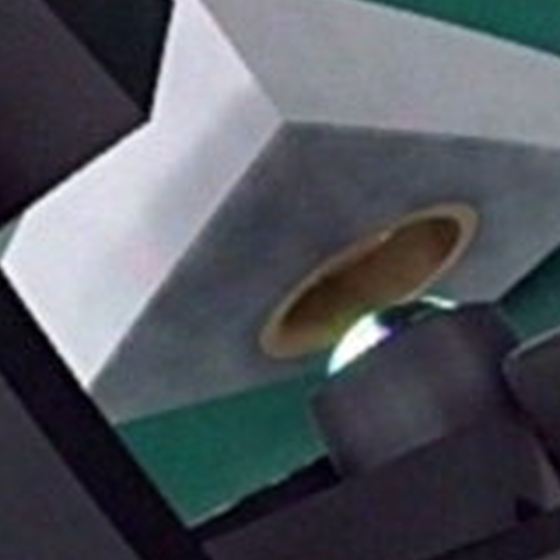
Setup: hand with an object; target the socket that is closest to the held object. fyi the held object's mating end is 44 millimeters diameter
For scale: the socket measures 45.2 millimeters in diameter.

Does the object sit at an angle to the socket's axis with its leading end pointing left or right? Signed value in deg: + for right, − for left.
4
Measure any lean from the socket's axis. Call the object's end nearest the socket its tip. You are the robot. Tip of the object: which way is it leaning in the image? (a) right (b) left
a
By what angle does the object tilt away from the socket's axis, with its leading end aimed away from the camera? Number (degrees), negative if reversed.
1
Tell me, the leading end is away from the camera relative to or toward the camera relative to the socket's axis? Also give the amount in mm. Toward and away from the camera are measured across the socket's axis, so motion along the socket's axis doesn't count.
Can't tell exactly from this view: probably between 8.0 mm toward and 3.0 mm away. I'd look again from closer, or from another side.
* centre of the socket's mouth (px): (371, 285)
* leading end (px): (379, 315)
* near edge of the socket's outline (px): (351, 253)
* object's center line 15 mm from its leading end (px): (413, 378)
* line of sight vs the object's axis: 73 degrees
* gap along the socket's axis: 7.2 mm
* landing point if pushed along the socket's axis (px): (360, 287)
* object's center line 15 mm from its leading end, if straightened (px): (418, 376)
